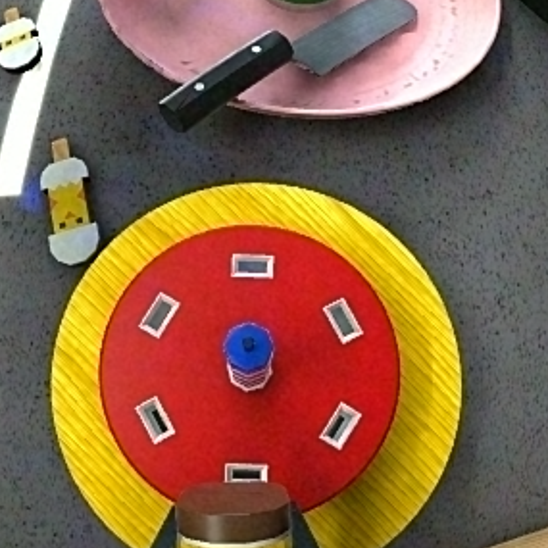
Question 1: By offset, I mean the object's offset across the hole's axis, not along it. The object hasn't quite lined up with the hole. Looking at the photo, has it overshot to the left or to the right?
It has overshot to the left.

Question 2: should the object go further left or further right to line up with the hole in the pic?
further right

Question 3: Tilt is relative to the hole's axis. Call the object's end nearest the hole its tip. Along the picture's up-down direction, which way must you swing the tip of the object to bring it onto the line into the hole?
Downward

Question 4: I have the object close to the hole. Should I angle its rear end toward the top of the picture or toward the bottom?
Top

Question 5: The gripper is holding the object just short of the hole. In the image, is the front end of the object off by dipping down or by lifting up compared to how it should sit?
up
